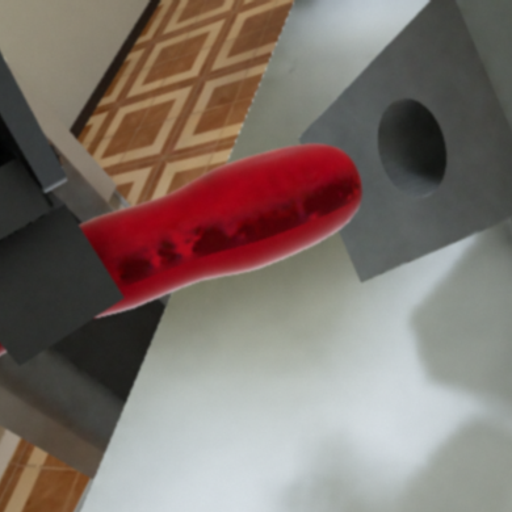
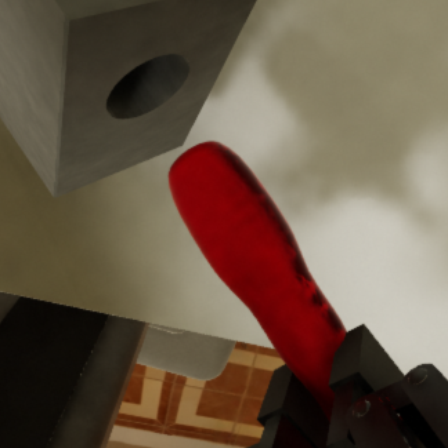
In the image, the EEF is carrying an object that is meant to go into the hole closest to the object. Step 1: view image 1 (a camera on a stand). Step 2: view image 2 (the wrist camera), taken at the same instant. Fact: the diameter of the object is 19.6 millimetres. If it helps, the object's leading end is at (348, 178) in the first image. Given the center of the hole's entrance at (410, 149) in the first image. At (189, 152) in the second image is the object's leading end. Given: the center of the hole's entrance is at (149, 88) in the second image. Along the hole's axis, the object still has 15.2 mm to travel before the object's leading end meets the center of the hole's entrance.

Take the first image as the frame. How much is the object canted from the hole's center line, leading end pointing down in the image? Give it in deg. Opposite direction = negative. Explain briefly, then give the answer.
Leading end at (348, 178)
30 mm back along its center line: (215, 226)
If it were straight, that would be at (215, 224)
The difference has a component of 2.5 px down in the image
At about 5.69 px/mm, that's 2.5 / 5.69 = 0.4 mm
Its rear end leans asin(0.4 / 30) = 1° that way, so its leading end points up in the image
So: -1
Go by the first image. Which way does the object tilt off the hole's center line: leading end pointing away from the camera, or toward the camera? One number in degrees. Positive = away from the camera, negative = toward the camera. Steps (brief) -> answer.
If it were straight, the object would be seen about 55° from end-on
It's seen about 56° from end-on
Its rear end leans 56 - 55 = 1° away from the camera, so its leading end points toward the camera
So: -1
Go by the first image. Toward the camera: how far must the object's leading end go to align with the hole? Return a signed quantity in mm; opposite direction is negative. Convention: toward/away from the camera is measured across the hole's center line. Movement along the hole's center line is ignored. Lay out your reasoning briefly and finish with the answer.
The first image: leading end at (348, 178), hole at (410, 149)
The second image: leading end at (189, 152), hole at (149, 88)
Let g be the gap along the axis, d the offset away from the first image's camera, and s the offset downward in the first image
s ≈ 1.6 mm
In the first image it looks 13.0 mm out along the axis: 0.76 g + 0.65 d - 0.01 s = 13.0
In the second image it looks -0.3 mm across the axis (right is positive): -0.66 d + 0.75 s = -0.3
Solving: g = 15.2 mm, d = 2.3 mm
So: +2.3
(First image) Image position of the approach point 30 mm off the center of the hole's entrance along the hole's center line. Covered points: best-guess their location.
(288, 189)
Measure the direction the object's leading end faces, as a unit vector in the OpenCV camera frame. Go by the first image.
[0.83, -0.37, 0.41]
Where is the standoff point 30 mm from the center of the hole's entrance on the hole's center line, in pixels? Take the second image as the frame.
(226, 206)
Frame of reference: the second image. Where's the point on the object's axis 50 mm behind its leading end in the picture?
(313, 341)
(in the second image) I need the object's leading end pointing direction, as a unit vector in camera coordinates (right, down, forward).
[-0.55, -0.84, -0.05]
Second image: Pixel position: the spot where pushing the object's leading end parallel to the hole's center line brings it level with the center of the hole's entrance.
(151, 94)
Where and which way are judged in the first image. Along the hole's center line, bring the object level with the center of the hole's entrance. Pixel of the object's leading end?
(405, 159)
